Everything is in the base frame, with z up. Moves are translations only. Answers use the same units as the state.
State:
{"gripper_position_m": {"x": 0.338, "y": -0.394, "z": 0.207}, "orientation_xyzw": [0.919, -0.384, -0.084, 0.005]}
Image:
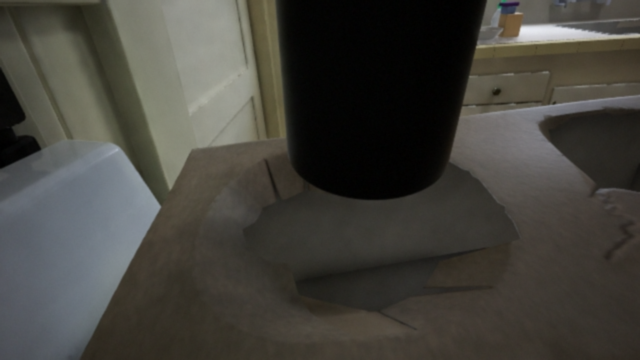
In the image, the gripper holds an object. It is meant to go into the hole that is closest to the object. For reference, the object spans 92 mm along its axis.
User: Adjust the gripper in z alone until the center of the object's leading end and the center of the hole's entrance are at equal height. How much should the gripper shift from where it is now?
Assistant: {"x": 0.000, "y": 0.000, "z": -0.013}
